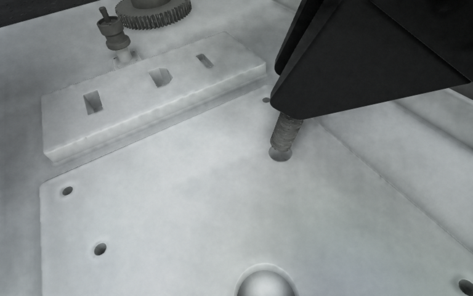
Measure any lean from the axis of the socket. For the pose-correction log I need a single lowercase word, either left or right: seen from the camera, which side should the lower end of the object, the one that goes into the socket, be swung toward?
right
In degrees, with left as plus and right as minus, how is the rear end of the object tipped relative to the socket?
-12°
